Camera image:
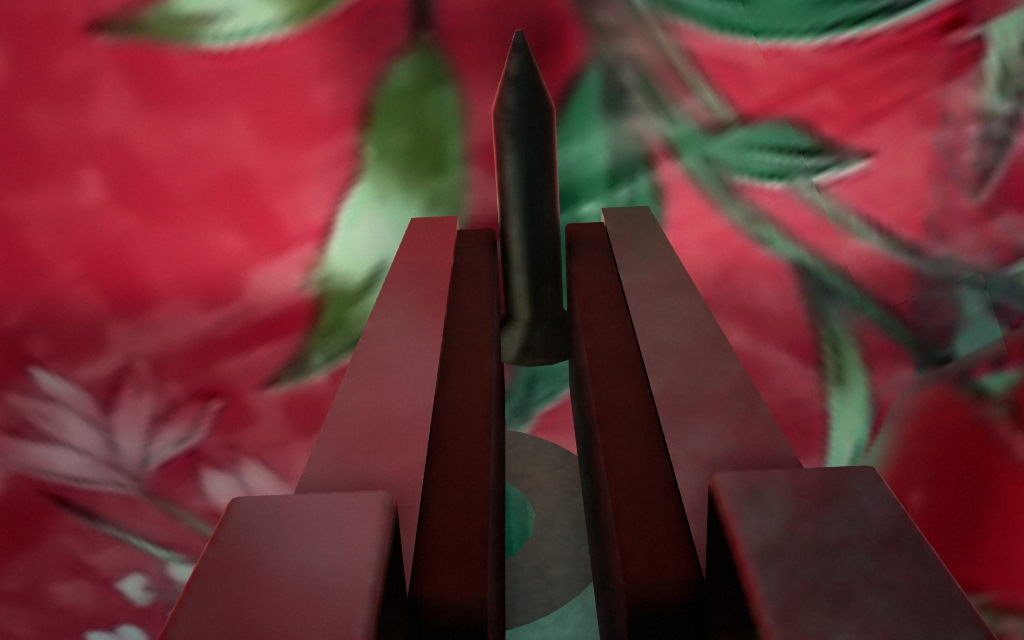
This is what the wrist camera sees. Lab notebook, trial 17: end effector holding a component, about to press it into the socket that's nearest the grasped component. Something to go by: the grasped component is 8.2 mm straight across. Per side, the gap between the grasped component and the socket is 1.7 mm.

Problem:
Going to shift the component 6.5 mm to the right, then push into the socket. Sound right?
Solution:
Not yet. That move goes the wrong way. Swing the component's rear end 8° nearer to the camera, pivoting on its leading end. Move the component 6.5 mm to the left. Then push it straight in.
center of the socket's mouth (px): (470, 520)
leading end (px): (535, 342)
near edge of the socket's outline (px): (472, 569)
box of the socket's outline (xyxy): [405, 476, 535, 569]
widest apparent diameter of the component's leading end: 103 px
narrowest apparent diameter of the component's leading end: 45 px
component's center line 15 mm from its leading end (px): (525, 158)
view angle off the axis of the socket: 46°
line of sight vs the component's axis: 64°
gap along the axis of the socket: 18.8 mm
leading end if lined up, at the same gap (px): (453, 347)
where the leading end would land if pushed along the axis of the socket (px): (543, 516)
